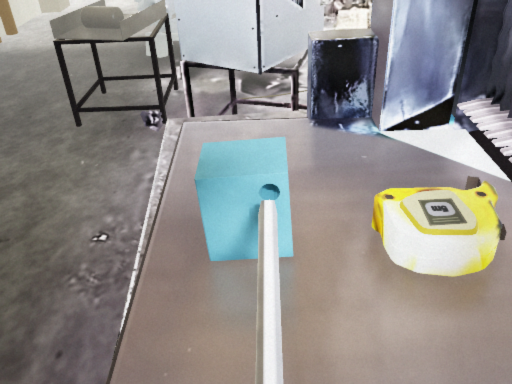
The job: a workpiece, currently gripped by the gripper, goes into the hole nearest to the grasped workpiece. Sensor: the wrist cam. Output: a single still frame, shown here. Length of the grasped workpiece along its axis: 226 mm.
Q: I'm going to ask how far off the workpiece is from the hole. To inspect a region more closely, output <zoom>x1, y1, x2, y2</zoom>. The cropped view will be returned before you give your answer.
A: <zoom>210, 150, 310, 250</zoom>
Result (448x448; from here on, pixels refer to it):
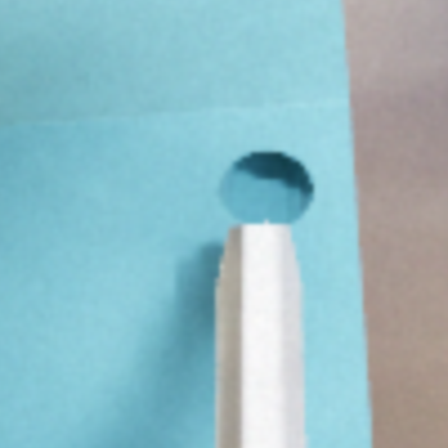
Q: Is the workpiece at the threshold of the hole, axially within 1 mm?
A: no
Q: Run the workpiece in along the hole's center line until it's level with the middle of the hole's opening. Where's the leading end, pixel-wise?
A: (258, 159)
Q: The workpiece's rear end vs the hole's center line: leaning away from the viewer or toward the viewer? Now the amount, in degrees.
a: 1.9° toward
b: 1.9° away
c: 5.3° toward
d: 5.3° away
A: a
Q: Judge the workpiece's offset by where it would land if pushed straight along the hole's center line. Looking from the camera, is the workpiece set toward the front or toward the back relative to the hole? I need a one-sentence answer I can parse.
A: It is set toward the front.
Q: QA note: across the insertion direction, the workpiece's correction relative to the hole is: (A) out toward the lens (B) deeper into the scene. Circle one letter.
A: B
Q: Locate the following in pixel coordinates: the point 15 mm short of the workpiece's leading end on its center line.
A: (257, 311)
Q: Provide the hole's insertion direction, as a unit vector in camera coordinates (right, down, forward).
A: [0.02, -0.54, 0.84]
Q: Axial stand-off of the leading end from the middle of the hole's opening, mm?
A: 13 mm
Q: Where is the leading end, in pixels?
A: (258, 226)
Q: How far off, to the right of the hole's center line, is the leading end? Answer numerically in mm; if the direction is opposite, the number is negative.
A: -1
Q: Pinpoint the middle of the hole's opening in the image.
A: (265, 190)
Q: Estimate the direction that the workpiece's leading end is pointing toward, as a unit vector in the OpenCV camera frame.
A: [0.03, -0.52, 0.86]
